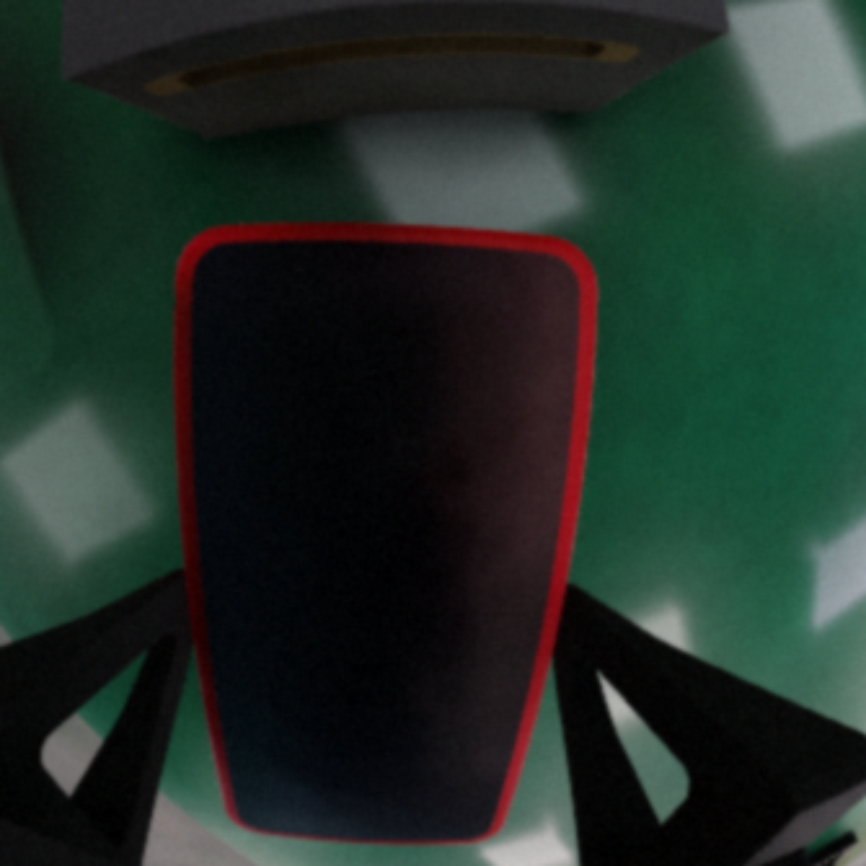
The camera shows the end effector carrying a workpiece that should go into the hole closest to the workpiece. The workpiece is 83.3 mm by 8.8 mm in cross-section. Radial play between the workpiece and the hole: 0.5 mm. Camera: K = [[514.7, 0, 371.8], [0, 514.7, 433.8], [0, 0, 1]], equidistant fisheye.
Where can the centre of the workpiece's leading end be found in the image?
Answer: [387, 225]

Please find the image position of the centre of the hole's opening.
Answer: [389, 47]

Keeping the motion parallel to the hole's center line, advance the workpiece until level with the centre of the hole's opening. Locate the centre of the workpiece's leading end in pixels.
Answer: [372, 51]

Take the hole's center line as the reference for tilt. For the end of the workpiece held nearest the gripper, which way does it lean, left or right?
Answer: left

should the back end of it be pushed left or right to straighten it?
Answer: right

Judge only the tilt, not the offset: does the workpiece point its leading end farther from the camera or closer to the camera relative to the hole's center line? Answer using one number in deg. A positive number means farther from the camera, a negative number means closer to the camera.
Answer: 11

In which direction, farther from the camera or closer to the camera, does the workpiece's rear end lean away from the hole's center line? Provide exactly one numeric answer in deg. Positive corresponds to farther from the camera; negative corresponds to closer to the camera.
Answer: -11

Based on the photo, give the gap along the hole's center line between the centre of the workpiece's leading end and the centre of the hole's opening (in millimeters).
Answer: 36.2 mm

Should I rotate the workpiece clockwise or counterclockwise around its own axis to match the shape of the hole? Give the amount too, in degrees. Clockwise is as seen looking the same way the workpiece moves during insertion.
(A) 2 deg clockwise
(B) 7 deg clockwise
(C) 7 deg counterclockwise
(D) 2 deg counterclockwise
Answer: D

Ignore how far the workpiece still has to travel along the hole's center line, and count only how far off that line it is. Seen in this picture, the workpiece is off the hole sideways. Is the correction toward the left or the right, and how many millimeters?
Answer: Toward the right, 3.4 mm

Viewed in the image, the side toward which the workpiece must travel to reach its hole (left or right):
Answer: Right

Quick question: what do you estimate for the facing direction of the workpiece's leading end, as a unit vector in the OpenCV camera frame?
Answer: [0.03, -0.98, -0.18]

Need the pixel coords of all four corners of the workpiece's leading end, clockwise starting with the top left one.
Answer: [197, 224], [578, 236], [564, 243], [211, 232]

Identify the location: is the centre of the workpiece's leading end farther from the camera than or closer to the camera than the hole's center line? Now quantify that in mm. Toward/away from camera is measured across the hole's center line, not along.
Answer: farther, 1.6 mm
